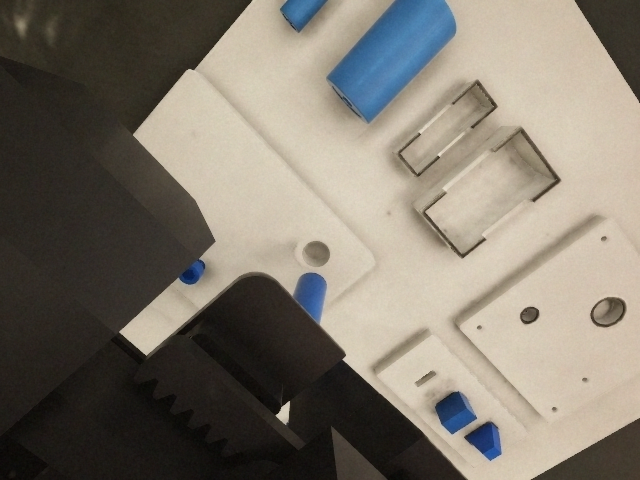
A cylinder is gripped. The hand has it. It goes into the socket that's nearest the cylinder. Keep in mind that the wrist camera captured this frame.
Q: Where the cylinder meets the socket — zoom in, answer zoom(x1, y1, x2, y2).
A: zoom(270, 220, 390, 340)
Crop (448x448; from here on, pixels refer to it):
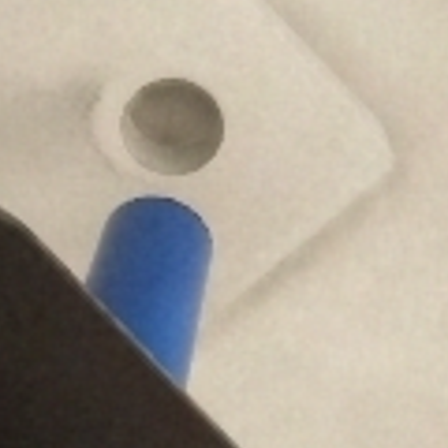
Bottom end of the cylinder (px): [157, 243]
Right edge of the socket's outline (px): [223, 133]
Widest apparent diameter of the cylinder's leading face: 113 px
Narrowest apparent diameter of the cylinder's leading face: 96 px
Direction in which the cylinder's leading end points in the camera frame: [0.12, -0.40, 0.91]
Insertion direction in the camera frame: [0.03, -0.30, 0.95]
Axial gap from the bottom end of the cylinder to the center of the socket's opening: 31 mm
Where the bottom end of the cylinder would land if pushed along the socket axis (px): [166, 163]
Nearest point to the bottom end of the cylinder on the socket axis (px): [163, 203]
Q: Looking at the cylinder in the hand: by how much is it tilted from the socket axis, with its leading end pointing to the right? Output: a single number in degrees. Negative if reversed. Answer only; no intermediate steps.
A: 5
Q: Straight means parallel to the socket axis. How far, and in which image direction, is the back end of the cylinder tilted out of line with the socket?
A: 5° to the left
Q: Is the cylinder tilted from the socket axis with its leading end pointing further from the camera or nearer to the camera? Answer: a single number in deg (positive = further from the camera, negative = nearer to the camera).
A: -7
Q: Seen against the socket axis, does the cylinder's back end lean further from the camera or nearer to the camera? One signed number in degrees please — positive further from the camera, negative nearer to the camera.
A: 7
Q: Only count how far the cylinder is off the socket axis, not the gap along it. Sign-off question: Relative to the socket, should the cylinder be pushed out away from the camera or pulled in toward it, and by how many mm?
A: In toward the camera, 6 mm
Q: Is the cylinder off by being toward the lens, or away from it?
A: Away from the lens, 6 mm.
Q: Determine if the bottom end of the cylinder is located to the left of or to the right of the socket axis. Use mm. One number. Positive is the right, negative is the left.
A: 0
